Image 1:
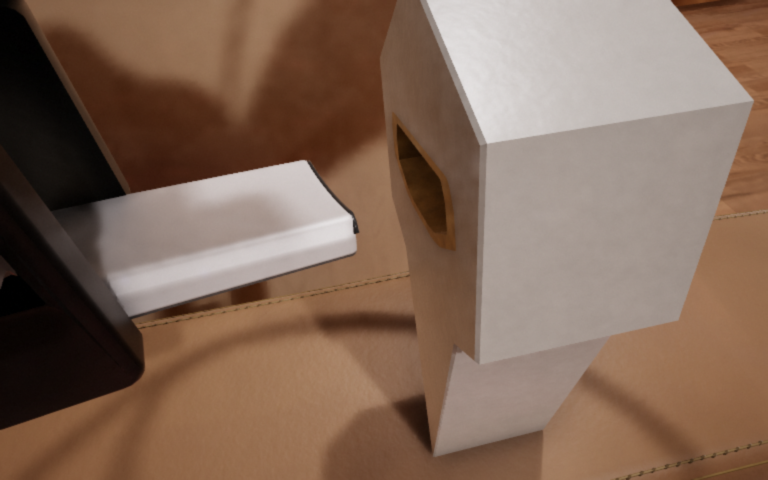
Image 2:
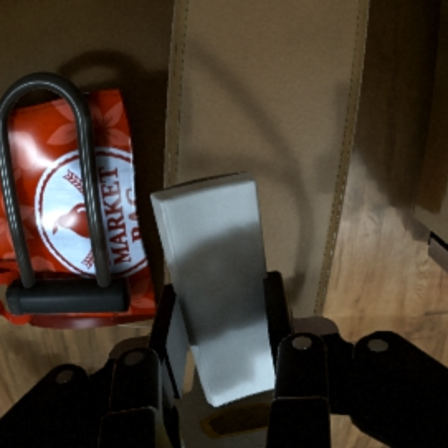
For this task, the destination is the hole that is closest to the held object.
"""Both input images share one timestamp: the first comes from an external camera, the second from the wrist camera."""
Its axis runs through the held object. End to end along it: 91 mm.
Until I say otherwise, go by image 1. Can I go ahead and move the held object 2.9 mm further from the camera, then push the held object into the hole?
No. Tilt the held object's tail end 4 degrees toward the top of the picture and 12 degrees further from the camera, pivoting on its leading end. Then make that move, and slide it straight in.
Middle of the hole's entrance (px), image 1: (418, 180)
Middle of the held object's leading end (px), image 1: (333, 203)
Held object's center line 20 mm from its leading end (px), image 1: (222, 230)
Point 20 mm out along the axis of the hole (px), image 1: (316, 198)
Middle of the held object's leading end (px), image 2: (244, 392)
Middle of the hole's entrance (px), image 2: (248, 418)
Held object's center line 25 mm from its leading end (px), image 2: (235, 349)
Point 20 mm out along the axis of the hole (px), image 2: (252, 386)
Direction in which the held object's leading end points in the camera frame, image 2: [0.11, 0.85, 0.52]
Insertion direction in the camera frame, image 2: [-0.09, 0.90, 0.43]
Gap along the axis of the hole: 17.1 mm
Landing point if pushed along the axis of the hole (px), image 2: (241, 419)
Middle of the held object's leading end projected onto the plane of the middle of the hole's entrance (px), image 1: (422, 188)
